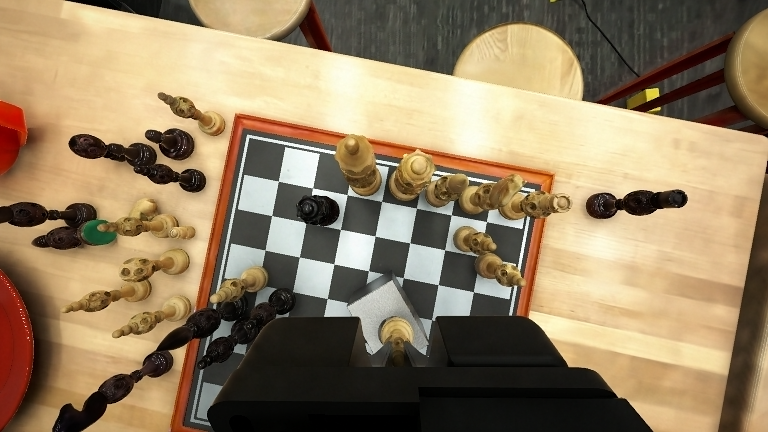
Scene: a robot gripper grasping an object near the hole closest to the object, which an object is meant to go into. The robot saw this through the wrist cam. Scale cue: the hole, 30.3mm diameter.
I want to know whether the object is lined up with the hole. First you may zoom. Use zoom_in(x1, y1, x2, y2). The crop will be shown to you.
zoom_in(300, 232, 500, 432)
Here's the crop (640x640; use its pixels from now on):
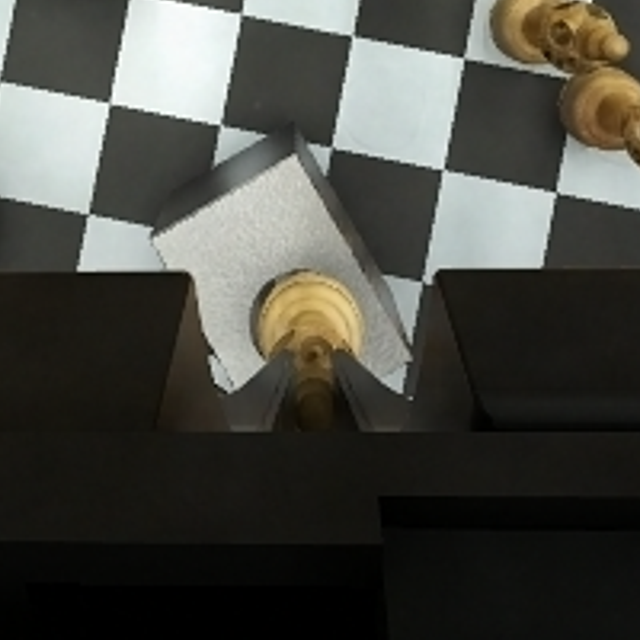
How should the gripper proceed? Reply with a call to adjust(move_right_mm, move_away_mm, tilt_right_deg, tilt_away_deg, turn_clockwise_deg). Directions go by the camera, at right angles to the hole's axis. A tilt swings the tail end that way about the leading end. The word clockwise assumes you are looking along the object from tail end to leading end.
adjust(-2.4, 4.0, 1, 13, 0)
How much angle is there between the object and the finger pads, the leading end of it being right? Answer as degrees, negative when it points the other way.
-0.4
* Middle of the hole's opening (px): (301, 323)
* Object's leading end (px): (310, 329)
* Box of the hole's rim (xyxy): [248, 269, 353, 377]
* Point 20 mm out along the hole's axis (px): (303, 360)
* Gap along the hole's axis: 11.9 mm
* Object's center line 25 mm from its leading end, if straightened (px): (314, 380)
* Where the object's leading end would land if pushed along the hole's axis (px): (308, 308)
